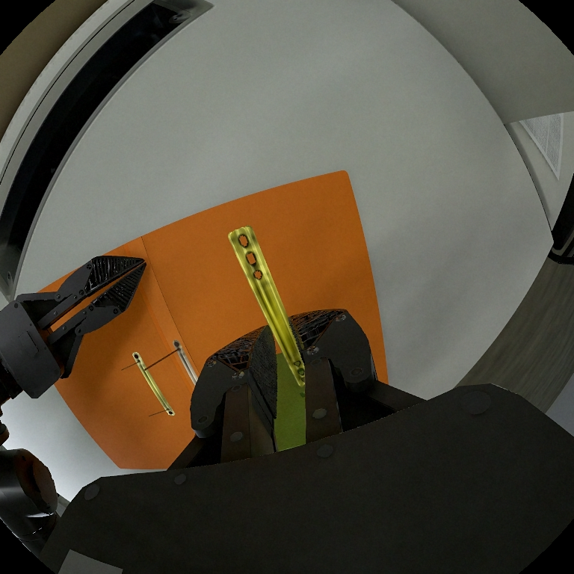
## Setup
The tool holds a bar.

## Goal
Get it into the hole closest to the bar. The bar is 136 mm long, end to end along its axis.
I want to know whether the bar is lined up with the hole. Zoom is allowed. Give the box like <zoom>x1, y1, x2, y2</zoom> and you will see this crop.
<zoom>290, 310, 390, 410</zoom>
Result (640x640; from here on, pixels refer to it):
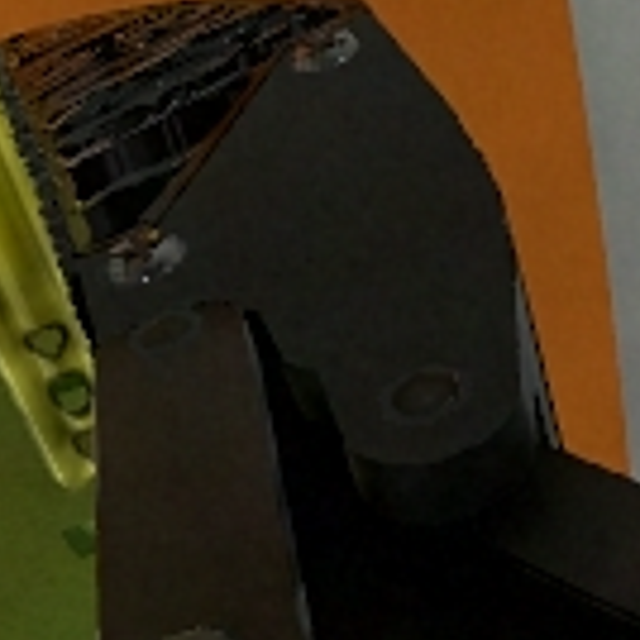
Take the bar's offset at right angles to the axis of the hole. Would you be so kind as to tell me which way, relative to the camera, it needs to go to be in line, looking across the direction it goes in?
Toward the camera
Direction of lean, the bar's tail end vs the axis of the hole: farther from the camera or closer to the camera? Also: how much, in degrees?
closer, 15 deg
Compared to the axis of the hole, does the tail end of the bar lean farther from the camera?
no
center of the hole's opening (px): [133, 524]
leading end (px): [108, 474]
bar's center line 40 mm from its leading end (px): [19, 279]
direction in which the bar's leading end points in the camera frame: [0.30, 0.80, 0.52]
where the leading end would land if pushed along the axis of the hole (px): [123, 514]
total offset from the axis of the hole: 2.6 mm
